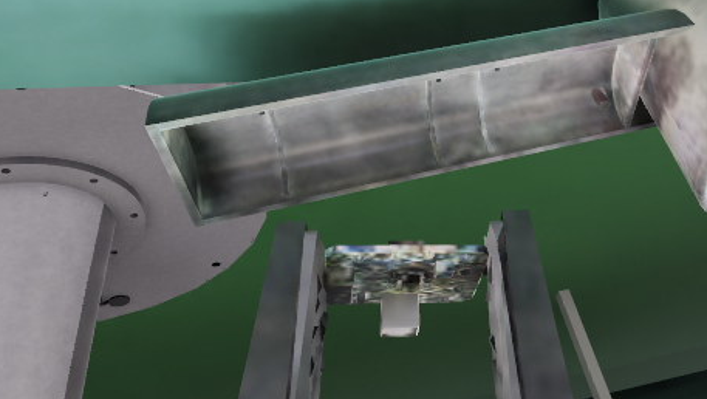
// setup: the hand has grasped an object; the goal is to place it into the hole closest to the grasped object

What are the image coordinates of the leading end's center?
[405, 248]
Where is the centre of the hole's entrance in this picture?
[427, 129]
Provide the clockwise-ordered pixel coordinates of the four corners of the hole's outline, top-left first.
[158, 130], [653, 38], [625, 128], [202, 220]
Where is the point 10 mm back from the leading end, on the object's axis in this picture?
[405, 308]
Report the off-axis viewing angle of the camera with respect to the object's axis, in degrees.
66
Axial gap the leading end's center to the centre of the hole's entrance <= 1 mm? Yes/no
No
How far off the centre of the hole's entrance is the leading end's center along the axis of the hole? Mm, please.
18.6 mm
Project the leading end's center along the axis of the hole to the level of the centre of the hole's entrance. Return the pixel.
[386, 159]
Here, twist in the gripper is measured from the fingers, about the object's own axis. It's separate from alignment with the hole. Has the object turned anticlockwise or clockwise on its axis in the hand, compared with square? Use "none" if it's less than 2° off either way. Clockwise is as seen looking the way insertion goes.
Clockwise
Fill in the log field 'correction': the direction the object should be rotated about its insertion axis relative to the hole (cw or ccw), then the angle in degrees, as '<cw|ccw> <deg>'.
ccw 7
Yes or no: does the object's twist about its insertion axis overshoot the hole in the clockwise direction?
Yes
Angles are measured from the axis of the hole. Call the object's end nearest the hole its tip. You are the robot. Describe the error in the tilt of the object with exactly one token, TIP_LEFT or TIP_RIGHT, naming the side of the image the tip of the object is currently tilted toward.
TIP_RIGHT
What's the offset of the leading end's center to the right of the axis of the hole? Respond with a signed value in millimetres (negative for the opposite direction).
-8.9
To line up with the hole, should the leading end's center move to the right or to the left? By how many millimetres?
8.9 mm right
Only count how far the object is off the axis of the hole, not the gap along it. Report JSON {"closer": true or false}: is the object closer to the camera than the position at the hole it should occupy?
{"closer": false}
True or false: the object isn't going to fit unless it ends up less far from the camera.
True
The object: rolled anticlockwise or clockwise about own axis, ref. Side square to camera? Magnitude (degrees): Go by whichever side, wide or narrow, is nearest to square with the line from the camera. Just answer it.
5° clockwise
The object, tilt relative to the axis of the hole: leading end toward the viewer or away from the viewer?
Toward
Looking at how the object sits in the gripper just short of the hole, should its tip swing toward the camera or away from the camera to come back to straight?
Its tip should swing 2° away from the camera.
